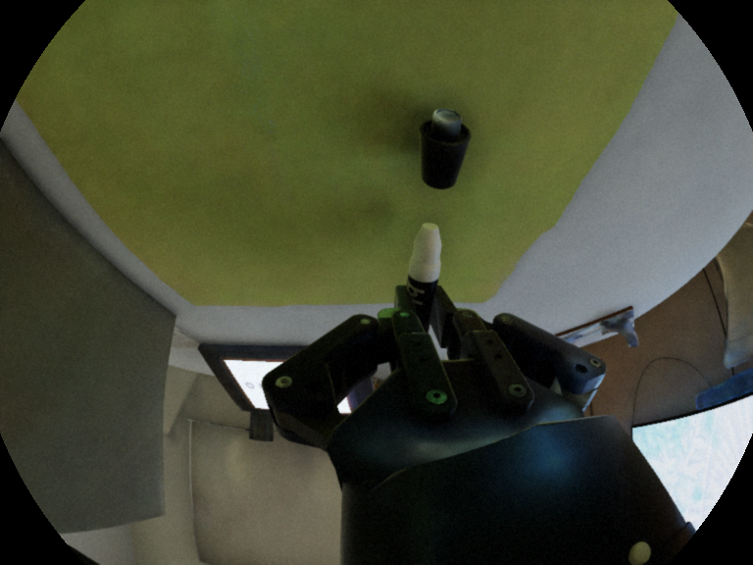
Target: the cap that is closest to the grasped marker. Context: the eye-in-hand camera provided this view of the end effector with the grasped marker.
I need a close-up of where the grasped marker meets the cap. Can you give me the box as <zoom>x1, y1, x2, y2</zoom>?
<zoom>340, 150, 520, 330</zoom>
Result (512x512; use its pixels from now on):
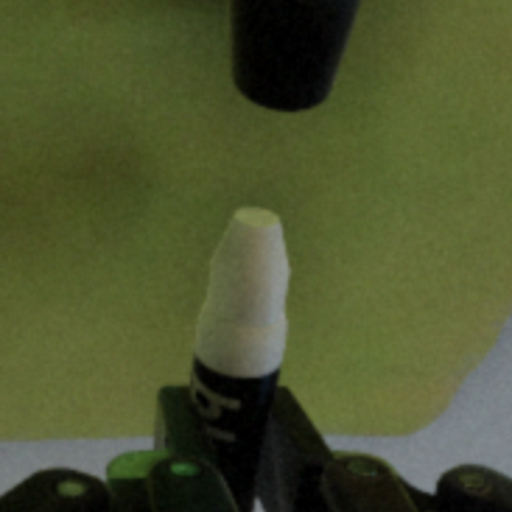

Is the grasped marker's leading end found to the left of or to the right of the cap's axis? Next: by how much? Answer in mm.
0.2 mm left

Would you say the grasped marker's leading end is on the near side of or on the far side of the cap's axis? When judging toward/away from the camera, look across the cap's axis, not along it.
near side

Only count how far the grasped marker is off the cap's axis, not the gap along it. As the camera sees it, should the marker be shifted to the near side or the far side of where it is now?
the far side

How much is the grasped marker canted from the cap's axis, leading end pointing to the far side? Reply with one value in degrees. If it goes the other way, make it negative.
28
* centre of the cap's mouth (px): (281, 75)
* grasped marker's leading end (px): (256, 216)
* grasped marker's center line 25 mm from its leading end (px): (240, 336)
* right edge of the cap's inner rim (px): (330, 85)
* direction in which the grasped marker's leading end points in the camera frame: [0.03, -0.81, -0.59]
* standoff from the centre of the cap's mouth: 31.1 mm
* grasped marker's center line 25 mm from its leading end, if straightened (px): (243, 293)
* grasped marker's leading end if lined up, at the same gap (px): (259, 207)
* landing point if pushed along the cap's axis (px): (278, 85)
